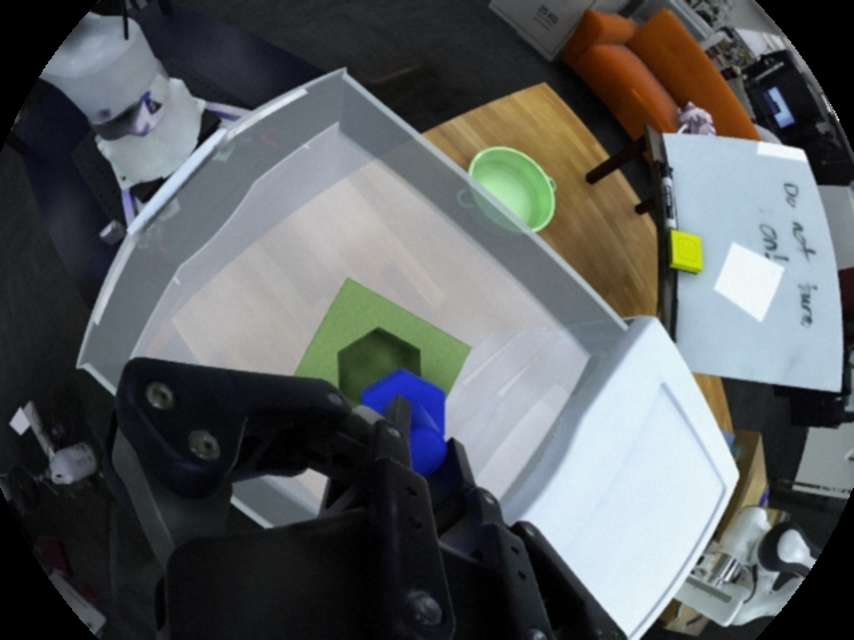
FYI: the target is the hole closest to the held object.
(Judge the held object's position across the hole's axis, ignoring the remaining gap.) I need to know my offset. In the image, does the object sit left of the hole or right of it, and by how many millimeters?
Right of it, 11.3 mm
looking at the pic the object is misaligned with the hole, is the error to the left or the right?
to the right
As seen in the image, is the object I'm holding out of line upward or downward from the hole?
downward
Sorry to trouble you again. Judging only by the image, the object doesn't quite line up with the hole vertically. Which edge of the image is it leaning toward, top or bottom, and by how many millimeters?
Bottom, 19.6 mm
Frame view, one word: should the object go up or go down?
up
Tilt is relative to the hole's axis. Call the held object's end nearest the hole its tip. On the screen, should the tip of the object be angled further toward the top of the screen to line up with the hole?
No
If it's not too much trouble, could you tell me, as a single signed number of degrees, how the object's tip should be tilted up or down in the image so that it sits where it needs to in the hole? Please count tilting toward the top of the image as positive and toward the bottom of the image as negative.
-7°
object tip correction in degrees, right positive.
-2
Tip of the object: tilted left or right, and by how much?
Right by 2°
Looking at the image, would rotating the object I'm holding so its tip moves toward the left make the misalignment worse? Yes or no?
No
